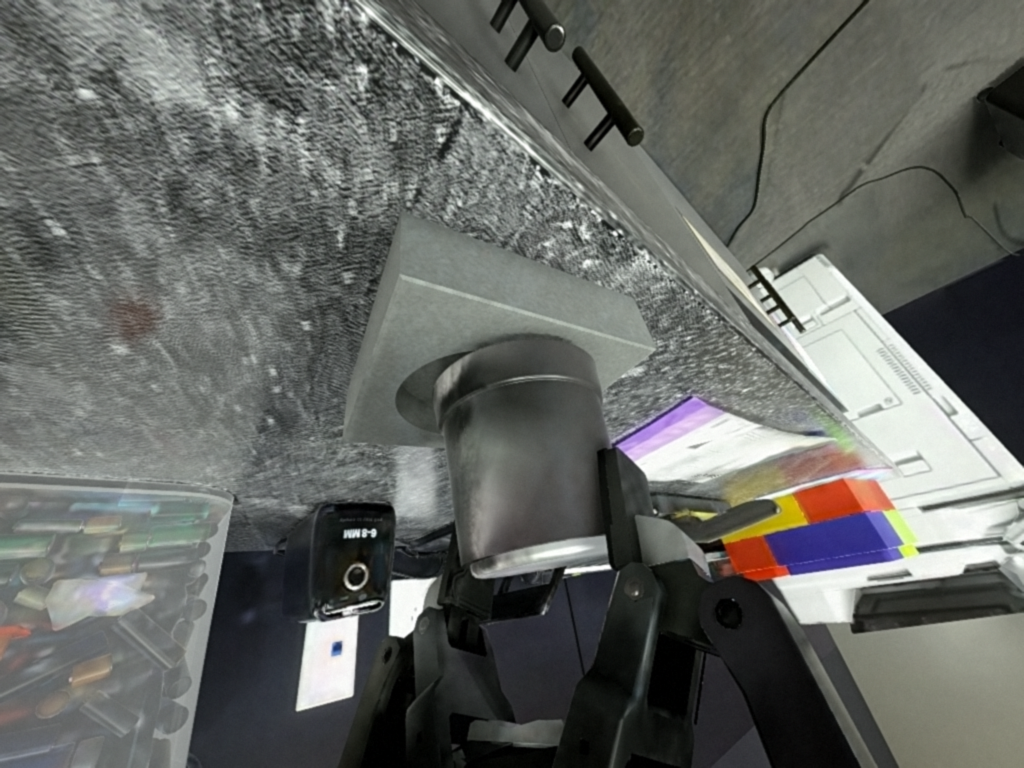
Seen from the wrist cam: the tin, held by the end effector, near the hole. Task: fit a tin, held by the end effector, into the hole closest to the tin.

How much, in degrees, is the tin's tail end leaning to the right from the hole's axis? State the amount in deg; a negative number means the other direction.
0
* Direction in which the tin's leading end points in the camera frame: [-0.15, -0.85, 0.51]
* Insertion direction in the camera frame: [-0.15, -0.84, 0.53]
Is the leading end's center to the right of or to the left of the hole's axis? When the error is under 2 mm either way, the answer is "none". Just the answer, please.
Right
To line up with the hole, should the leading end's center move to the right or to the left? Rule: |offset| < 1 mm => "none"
Left
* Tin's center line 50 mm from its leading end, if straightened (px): (535, 500)
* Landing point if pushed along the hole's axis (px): (514, 383)
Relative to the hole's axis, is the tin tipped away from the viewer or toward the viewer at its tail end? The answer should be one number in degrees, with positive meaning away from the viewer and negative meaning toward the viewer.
1
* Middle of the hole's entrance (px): (480, 400)
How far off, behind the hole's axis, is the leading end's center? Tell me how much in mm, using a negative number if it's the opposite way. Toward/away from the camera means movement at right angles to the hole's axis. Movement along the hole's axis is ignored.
-10.7
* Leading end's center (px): (515, 389)
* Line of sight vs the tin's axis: 60°
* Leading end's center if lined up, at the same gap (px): (480, 406)
